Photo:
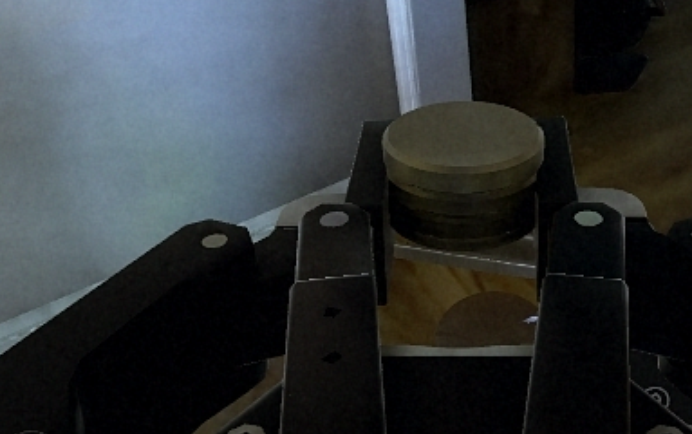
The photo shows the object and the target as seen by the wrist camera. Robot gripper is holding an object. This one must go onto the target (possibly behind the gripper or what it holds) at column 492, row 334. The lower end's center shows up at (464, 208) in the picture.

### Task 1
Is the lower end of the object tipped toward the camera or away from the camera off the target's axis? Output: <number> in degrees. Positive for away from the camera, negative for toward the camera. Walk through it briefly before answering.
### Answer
Lower end at (464, 208)
10 mm back along its center line: (463, 163)
If it were straight, that would be at (460, 169)
The difference has a component of 6.3 px away from the camera
At about 3.28 px/mm, that's 6.3 / 3.28 = 1.9 mm
Its upper end leans asin(1.9 / 10) = 11° that way, so its lower end points toward the camera
Answer: -11
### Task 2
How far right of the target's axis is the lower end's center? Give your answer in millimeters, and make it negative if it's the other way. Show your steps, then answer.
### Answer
Lower end at (464, 208), target at (492, 334)
Gap along the axis ≈ 36.1 mm
Pushed straight on, it lands at (475, 333)
Its miss has a component of 17.2 px left
Scale that way ≈ 4.57 px/mm
Offset = 17.2 / 4.57 = 3.8 mm
Answer: -3.8
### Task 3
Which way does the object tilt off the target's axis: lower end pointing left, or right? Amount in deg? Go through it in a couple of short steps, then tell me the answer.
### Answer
Lower end at (464, 208)
10 mm back along its center line: (463, 163)
If it were straight, that would be at (460, 169)
The difference has a component of 3.3 px right
At about 5.19 px/mm, that's 3.3 / 5.19 = 0.6 mm
Its upper end leans asin(0.6 / 10) = 3° that way, so its lower end points left
Answer: Left, 3°
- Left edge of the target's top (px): (434, 338)
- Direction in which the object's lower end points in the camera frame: [0.01, 0.94, 0.35]
